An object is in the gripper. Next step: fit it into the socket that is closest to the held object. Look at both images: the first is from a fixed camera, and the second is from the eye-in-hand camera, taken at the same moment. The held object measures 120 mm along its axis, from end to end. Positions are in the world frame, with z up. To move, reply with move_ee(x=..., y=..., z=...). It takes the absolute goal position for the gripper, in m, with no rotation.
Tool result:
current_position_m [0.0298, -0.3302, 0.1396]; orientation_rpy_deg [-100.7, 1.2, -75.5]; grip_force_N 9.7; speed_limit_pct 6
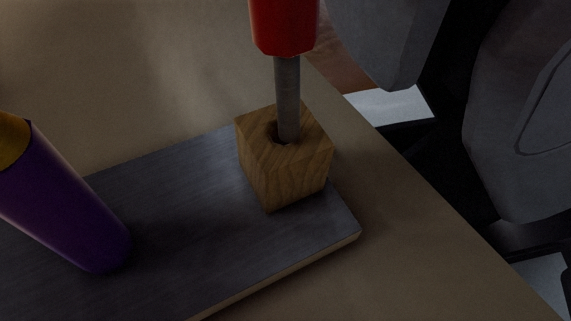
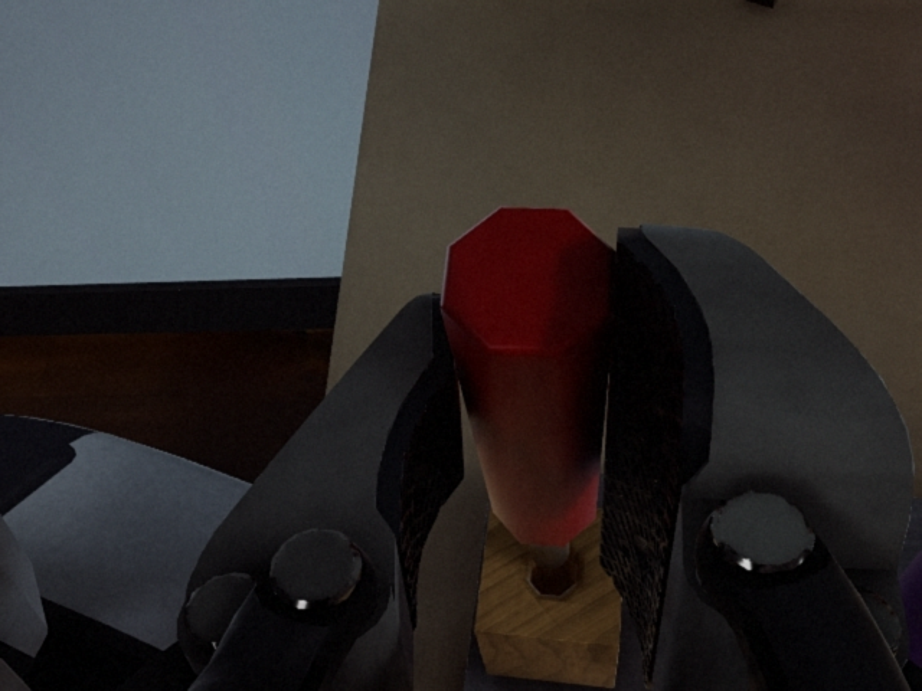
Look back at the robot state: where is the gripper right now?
[0.0298, -0.3302, 0.1396]

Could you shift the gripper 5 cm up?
move_ee(x=0.0298, y=-0.3302, z=0.1896)
